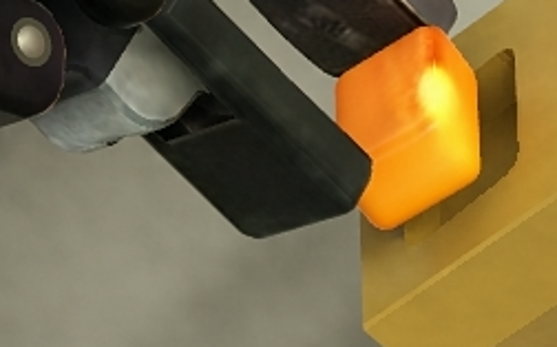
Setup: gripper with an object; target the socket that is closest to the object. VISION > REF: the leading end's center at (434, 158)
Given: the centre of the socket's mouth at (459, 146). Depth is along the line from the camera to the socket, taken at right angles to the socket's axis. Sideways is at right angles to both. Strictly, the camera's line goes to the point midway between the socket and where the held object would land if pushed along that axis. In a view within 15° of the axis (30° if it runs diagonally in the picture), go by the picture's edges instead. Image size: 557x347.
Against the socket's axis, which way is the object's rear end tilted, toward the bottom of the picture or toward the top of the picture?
Up
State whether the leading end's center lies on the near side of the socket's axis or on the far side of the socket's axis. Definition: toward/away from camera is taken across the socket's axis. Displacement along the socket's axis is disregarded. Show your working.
Leading end at (434, 158), socket at (459, 146)
Gap along the axis ≈ 3.1 mm
Pushed straight in, it lands at (450, 172)
Its miss has a component of 9.3 px to the near side
Scale that way ≈ 3.9 px/mm
Offset = 9.3 / 3.9 = 2.4 mm
Answer: Near side
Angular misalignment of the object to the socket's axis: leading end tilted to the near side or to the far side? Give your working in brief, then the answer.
If it were straight, the object would be seen about 60° from end-on
It's seen about 55° from end-on
Its rear end leans 60 - 55 = 5° to the near side, so its leading end points to the far side
Answer: Far side
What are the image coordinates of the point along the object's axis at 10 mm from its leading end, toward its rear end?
(391, 108)
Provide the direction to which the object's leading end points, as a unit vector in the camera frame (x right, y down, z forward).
[0.53, 0.62, 0.58]
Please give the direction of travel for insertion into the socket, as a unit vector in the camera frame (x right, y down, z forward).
[0.66, 0.55, 0.51]
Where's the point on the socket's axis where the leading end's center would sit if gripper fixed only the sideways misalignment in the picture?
(443, 132)
